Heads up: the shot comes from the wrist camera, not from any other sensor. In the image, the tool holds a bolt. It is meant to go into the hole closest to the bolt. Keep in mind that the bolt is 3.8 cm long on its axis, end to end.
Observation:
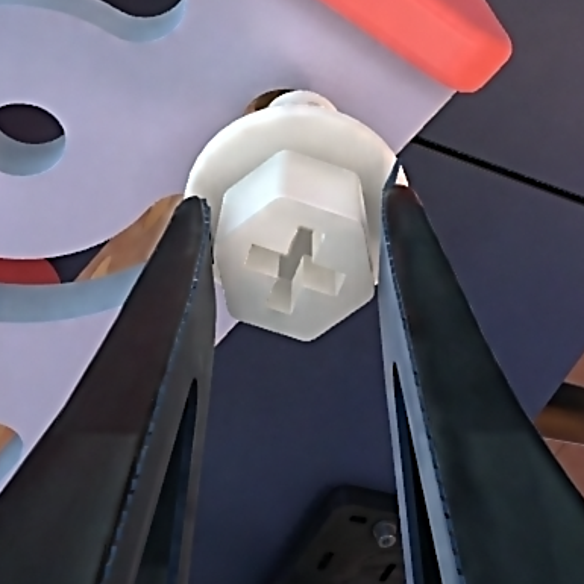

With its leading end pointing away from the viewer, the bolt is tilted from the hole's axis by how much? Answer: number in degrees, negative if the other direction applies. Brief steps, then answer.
Leading end at [299, 120]
30 mm back along its center line: [293, 230]
If it were straight, that would be at [319, 248]
The difference has a component of 19.9 px toward the viewer
At about 5.62 px/mm, that's 19.9 / 5.62 = 3.5 mm
Its back end leans asin(3.5 / 30) = 7° that way, so its leading end points away from the viewer
So: 7

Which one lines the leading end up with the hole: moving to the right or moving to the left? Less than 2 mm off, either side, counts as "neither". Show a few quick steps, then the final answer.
Leading end at [299, 120], hole at [281, 125]
Gap along the axis ≈ 4.4 mm
Pushed straight in, it lands at [297, 105]
Its miss has a component of 18.5 px to the right
Scale that way ≈ 5.36 px/mm
Offset = 18.5 / 5.36 = 3.5 mm
So: Left

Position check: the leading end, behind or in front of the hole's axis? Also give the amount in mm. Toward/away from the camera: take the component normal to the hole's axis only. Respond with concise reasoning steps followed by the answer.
Leading end at [299, 120], hole at [281, 125]
Gap along the axis ≈ 4.4 mm
Pushed straight in, it lands at [297, 105]
Its miss has a component of 16.5 px toward the viewer
Scale that way ≈ 4.53 px/mm
Offset = 16.5 / 4.53 = 3.6 mm
So: In front, 3.6 mm

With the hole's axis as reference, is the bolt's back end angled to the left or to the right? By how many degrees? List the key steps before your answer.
Leading end at [299, 120]
30 mm back along its center line: [293, 230]
If it were straight, that would be at [319, 248]
The difference has a component of 23.3 px to the left
At about 7.13 px/mm, that's 23.3 / 7.13 = 3.3 mm
Its back end leans asin(3.3 / 30) = 6° that way, so its leading end points to the right
So: Left, 6°
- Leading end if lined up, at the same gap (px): [283, 139]
